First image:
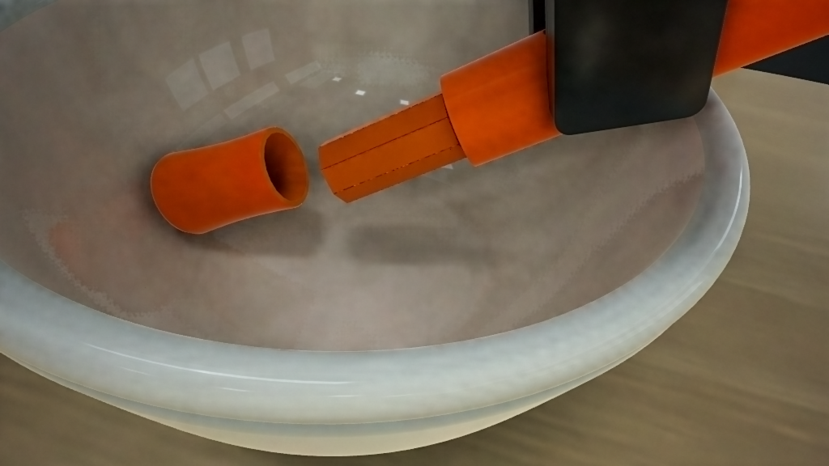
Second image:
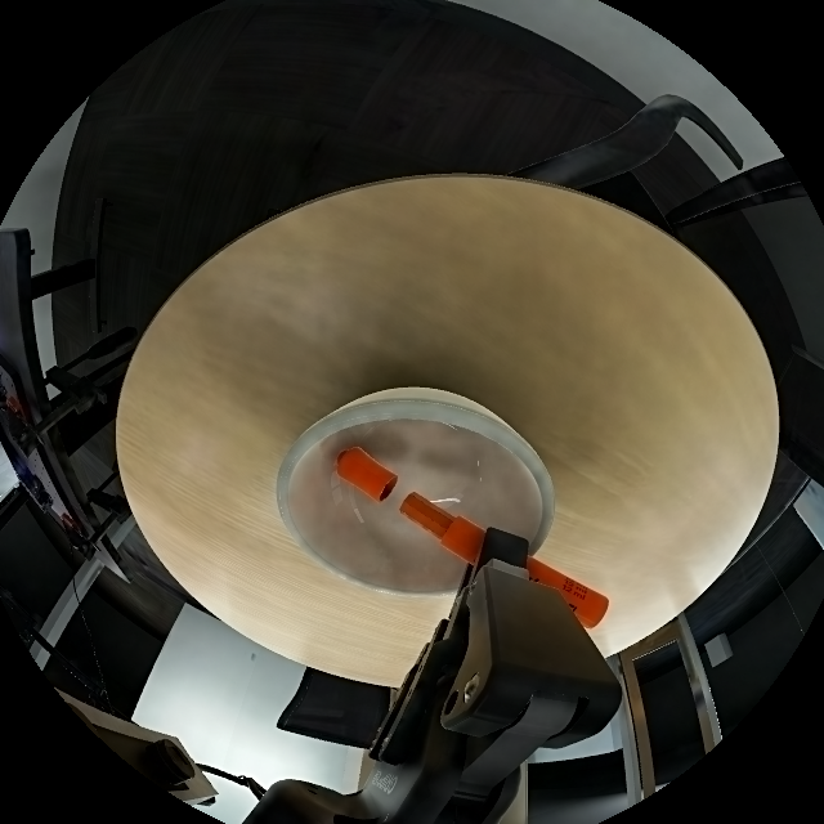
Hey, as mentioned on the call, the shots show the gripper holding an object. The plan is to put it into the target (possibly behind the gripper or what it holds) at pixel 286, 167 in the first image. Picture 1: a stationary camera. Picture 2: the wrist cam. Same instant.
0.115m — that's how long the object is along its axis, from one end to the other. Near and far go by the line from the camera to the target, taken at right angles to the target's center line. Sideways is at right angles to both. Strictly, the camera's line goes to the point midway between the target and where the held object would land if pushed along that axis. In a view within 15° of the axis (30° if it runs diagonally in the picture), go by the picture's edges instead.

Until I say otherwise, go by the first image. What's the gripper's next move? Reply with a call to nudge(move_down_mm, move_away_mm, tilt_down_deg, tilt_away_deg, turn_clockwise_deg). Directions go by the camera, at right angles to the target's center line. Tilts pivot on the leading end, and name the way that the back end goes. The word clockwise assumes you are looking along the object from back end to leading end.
nudge(-3.7, 1.1, 7, -2, 0)

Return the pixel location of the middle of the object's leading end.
[337, 172]

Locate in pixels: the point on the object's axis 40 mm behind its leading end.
[526, 93]

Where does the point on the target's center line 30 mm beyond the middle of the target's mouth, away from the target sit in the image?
[417, 131]

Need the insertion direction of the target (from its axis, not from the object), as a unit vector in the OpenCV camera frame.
[-0.93, 0.19, 0.32]

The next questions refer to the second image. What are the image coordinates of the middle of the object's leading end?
[407, 502]

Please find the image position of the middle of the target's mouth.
[388, 489]

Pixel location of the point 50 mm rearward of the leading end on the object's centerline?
[489, 554]

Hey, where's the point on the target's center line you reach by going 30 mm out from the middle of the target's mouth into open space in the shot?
[436, 520]

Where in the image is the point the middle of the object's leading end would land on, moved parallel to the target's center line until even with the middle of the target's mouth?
[389, 490]

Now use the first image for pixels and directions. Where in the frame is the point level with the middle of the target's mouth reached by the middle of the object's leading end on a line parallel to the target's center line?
[289, 184]

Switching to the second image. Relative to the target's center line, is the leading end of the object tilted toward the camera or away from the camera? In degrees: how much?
Away, 7 degrees

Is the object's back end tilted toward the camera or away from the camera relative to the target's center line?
Toward
